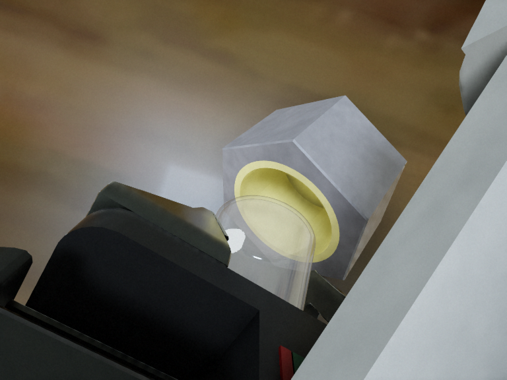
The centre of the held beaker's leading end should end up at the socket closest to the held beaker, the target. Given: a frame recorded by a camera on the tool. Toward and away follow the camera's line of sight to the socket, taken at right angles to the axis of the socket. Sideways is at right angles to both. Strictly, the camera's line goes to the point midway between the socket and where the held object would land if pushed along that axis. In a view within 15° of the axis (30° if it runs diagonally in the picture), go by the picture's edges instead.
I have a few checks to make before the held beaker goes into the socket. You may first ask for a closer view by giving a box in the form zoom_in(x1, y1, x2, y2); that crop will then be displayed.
zoom_in(180, 130, 400, 350)
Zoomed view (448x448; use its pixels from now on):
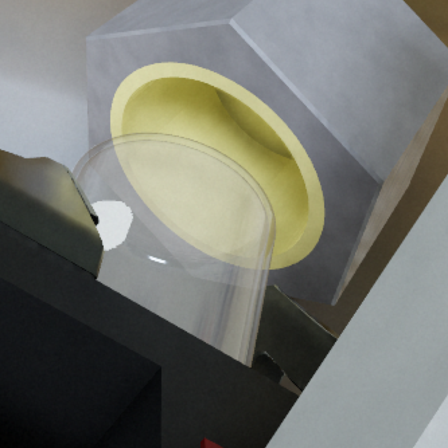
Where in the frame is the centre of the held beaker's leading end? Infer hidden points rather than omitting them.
[174, 198]
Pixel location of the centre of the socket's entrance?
[207, 172]
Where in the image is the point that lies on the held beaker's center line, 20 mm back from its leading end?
[146, 282]
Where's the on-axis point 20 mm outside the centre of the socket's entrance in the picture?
[148, 235]
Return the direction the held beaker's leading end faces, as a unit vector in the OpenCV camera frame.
[0.27, -0.68, 0.68]
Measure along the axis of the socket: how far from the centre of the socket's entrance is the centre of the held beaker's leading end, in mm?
7.5 mm
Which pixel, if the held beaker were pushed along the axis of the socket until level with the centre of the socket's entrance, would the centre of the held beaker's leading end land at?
[195, 176]
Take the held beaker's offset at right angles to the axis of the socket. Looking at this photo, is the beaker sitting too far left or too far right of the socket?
It's sitting too far left.
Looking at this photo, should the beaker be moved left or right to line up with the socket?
It should be moved right.
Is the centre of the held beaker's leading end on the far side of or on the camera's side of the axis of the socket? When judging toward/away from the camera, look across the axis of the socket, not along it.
far side
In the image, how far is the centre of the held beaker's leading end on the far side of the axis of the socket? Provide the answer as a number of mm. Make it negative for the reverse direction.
3.8
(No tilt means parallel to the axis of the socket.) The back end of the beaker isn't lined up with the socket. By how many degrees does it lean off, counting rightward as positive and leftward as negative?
+20°
